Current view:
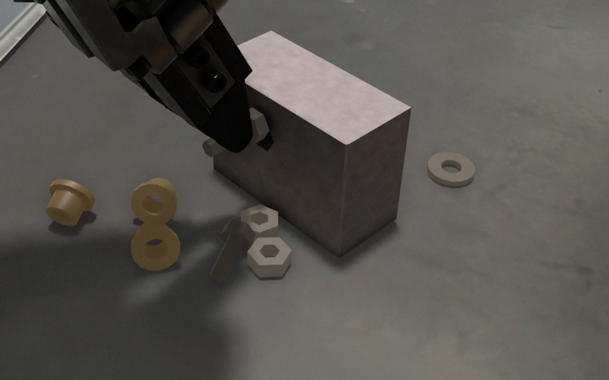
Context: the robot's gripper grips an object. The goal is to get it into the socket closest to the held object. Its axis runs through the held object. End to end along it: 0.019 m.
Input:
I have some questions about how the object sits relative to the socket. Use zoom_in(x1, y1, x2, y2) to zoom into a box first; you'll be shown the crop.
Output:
zoom_in(170, 70, 290, 190)
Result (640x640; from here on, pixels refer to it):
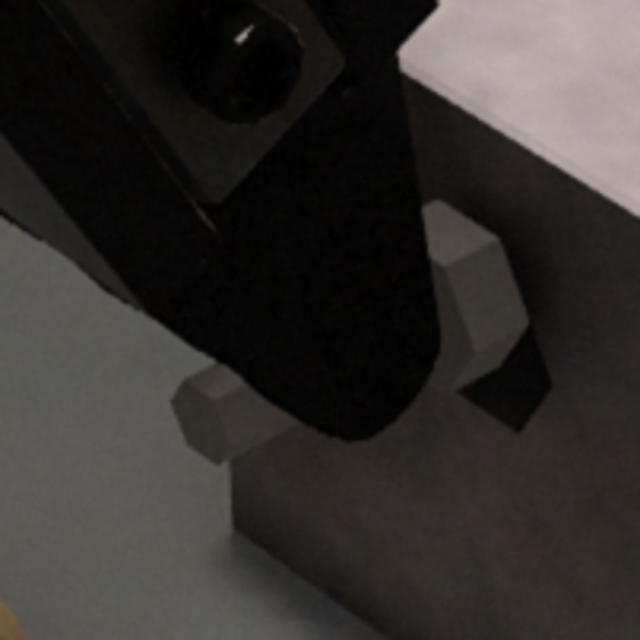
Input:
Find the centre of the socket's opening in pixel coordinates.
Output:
(486, 342)
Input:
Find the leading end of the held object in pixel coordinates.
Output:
(468, 283)
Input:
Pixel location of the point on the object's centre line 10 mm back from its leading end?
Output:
(330, 355)
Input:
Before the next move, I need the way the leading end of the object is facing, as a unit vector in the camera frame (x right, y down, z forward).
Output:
[0.72, -0.43, 0.55]
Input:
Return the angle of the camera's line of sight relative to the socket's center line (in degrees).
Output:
57
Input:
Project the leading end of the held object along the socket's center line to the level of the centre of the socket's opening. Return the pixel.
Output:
(485, 274)
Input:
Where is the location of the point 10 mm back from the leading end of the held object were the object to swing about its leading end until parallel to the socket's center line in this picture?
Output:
(330, 355)
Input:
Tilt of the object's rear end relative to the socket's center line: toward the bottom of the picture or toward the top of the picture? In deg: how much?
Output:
0°
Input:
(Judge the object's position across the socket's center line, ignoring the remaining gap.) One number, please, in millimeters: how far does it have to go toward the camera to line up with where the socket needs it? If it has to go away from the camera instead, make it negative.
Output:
-3.2 mm
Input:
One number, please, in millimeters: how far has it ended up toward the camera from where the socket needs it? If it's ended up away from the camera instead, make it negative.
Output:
+3.2 mm
